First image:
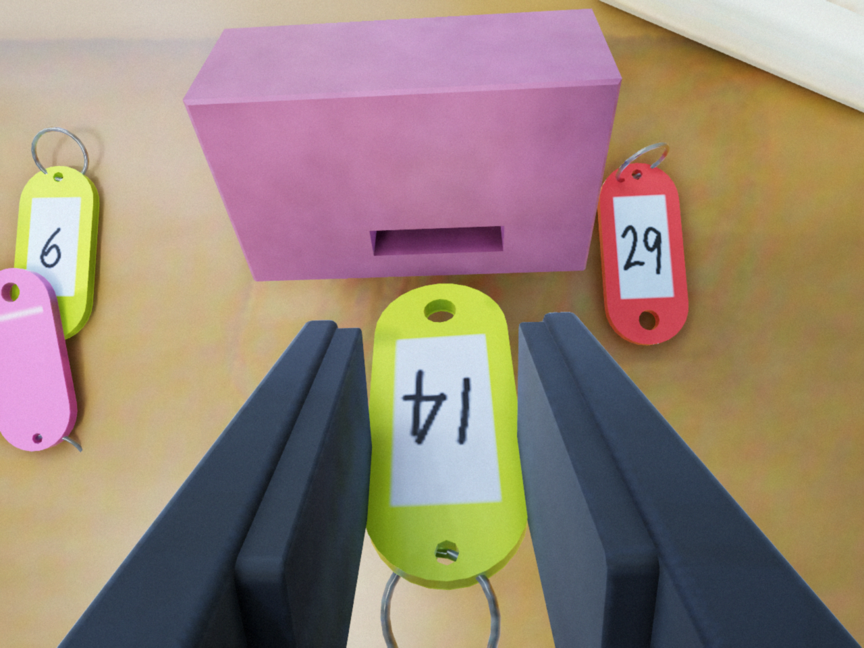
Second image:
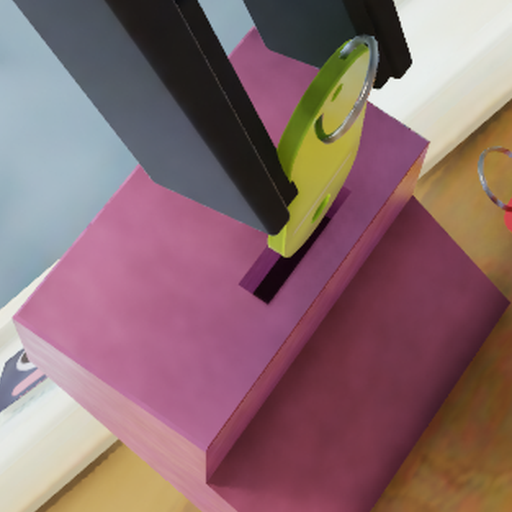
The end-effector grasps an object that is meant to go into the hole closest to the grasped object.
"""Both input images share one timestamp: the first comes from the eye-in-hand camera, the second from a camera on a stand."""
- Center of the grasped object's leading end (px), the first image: (439,289)
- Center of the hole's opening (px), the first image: (437,241)
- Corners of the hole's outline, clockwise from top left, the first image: (369,230), (504,225), (503,251), (373,255)
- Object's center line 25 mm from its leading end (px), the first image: (443,409)
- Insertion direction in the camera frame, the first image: [0.01, -0.75, 0.66]
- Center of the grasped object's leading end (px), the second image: (310,219)
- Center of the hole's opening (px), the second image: (296,237)
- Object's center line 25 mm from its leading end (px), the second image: (319,154)
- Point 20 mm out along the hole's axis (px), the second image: (302,193)
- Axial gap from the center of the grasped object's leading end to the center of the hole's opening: 11 mm
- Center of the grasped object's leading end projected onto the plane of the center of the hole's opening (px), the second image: (306,241)
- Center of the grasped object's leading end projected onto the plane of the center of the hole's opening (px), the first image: (439,249)

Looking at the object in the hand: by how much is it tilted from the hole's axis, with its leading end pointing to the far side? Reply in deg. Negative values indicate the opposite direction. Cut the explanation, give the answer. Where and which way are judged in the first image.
2

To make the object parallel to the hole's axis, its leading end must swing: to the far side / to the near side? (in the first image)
Near side

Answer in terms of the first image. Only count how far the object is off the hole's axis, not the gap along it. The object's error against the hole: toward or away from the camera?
Away

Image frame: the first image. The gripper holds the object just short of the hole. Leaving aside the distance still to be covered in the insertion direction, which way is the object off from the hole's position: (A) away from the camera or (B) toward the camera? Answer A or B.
A

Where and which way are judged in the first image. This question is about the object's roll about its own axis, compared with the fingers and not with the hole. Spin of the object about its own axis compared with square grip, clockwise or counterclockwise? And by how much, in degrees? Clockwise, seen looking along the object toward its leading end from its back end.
3° counterclockwise

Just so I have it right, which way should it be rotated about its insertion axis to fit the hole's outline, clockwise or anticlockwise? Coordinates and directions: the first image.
Clockwise

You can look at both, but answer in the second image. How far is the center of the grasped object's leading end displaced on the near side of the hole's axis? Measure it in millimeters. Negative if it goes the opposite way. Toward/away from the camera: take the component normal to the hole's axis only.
1

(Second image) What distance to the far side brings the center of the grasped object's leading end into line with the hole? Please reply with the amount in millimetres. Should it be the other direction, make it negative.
1
